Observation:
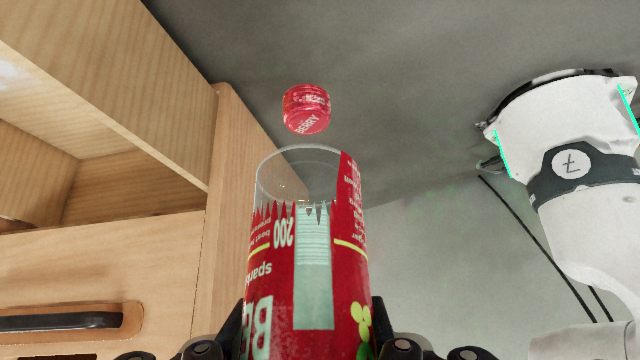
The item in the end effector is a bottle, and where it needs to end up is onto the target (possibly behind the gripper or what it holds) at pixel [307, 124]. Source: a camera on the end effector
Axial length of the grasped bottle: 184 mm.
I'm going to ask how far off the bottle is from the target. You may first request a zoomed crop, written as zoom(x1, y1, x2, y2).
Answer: zoom(160, 10, 510, 360)
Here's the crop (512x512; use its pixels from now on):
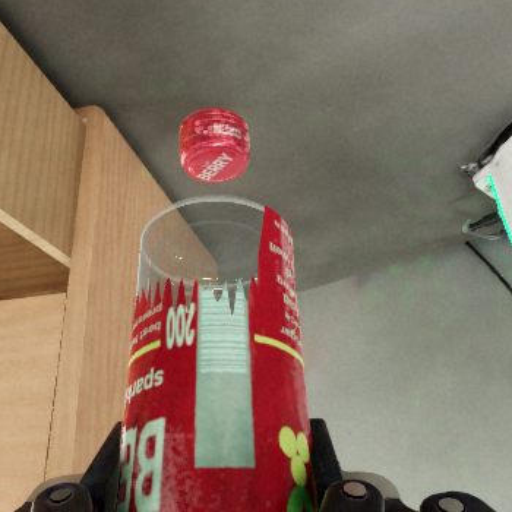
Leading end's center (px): (216, 238)
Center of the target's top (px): (215, 167)
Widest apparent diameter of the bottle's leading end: 138 px
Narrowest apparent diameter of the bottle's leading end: 85 px
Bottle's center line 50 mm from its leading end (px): (216, 368)
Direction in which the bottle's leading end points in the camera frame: [-0.02, -0.80, 0.60]
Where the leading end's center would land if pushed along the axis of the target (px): (214, 164)
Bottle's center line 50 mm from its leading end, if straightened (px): (219, 378)
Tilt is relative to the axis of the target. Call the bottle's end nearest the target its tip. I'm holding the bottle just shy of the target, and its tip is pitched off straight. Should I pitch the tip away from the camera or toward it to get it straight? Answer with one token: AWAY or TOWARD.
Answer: TOWARD
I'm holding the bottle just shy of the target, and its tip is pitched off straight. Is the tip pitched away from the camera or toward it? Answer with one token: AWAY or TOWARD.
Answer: AWAY
